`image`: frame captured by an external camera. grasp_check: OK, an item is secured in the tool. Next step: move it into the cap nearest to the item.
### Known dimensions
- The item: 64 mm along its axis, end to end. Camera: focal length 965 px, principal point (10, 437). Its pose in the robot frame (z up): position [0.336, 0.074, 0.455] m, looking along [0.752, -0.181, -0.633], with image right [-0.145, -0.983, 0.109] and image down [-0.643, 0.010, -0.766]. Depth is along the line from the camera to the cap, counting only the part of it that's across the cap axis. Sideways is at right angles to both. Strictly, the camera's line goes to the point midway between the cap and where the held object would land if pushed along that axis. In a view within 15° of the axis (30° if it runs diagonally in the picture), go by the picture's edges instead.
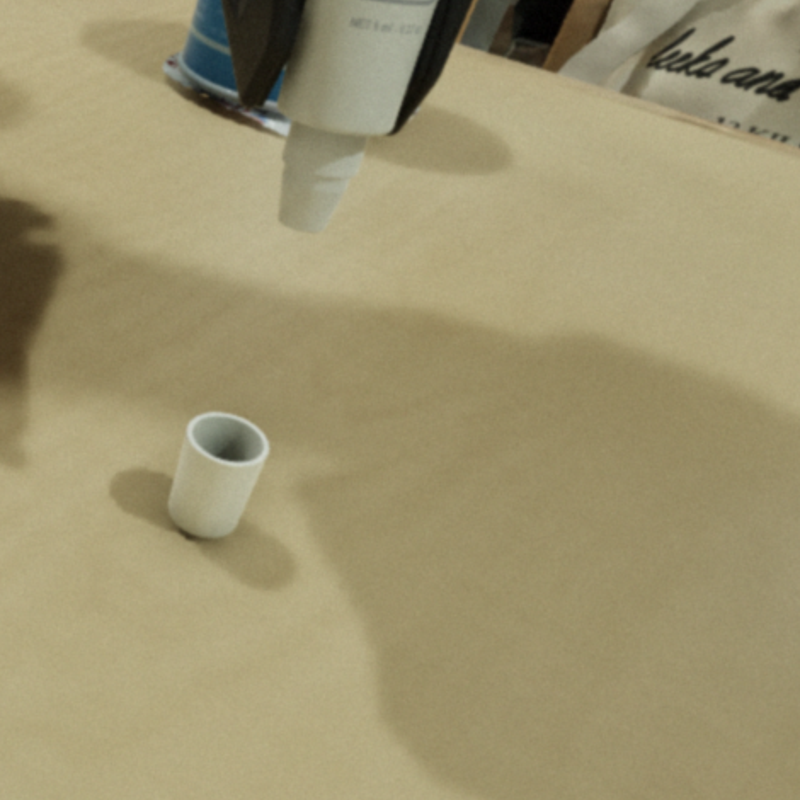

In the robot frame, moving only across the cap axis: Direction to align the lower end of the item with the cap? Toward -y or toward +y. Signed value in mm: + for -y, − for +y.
3.1
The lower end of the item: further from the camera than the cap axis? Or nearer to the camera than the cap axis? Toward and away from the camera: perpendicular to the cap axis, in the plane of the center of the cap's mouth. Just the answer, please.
nearer
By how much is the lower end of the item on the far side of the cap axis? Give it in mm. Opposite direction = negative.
-7.0
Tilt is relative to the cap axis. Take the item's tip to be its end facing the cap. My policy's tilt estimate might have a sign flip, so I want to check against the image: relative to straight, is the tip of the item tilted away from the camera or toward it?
The tip is tilted toward the camera.
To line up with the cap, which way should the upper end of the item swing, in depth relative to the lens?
Toward the lens
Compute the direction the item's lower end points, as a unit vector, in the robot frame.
[-0.10, 0.02, -1.00]
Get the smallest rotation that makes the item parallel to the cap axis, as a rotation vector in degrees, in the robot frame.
[-1, -6, 0]
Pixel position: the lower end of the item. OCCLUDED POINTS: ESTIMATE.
(300, 226)
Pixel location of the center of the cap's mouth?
(227, 438)
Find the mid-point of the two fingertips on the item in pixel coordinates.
(343, 93)
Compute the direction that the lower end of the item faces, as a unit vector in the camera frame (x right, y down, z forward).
[-0.12, 0.82, 0.55]
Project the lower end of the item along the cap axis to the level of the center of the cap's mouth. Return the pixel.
(222, 461)
